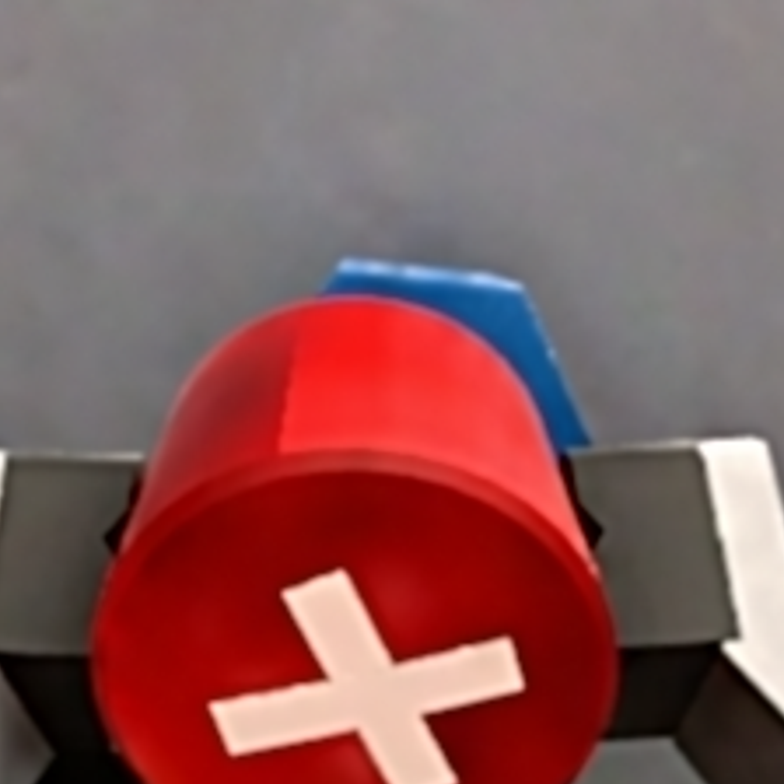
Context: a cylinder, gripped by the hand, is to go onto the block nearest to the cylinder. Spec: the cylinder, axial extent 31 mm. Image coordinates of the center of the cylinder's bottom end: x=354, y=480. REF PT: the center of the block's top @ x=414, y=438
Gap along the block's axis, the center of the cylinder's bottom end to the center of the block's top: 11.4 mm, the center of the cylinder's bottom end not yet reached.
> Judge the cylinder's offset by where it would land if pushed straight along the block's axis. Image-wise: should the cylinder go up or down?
Up
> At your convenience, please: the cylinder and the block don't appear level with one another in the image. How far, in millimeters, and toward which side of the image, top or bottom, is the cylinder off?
Toward the bottom, 1.5 mm
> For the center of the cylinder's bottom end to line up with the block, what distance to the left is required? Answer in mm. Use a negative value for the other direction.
-5.2
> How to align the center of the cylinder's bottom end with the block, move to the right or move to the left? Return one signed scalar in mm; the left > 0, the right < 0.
-5.2
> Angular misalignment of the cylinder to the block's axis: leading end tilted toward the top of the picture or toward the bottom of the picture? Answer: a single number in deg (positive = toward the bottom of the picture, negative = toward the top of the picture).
-12.7
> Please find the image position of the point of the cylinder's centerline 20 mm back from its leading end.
x=354, y=604
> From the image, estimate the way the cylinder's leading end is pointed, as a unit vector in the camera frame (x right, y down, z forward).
[-0.09, -0.16, 0.98]
